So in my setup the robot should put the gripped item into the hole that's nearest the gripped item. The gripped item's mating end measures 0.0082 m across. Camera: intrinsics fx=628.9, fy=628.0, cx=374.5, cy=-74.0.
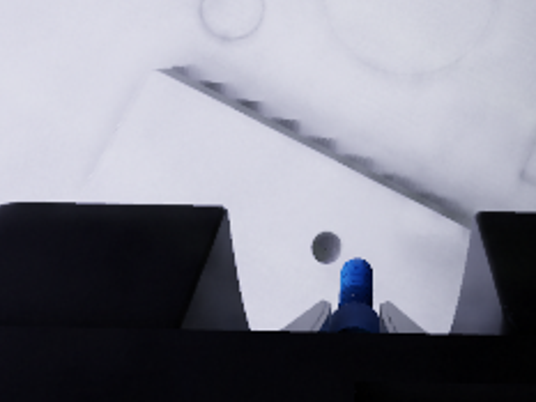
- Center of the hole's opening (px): x=326, y=247
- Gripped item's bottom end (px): x=356, y=271
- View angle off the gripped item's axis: 33.1 deg
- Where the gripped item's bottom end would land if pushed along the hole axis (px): x=356, y=234
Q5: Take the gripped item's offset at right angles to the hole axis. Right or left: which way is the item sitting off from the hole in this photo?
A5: right
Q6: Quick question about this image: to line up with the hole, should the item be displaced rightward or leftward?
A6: It should be displaced leftward.
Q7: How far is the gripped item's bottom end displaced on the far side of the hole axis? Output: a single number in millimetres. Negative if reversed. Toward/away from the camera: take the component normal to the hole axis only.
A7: -4
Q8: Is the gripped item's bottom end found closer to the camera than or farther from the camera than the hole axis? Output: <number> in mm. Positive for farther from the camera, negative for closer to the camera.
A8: -4
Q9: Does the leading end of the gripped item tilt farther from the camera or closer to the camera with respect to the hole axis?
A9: Closer
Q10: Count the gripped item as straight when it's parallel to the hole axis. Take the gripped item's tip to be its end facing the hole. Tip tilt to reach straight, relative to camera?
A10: 15.5° away from the camera.
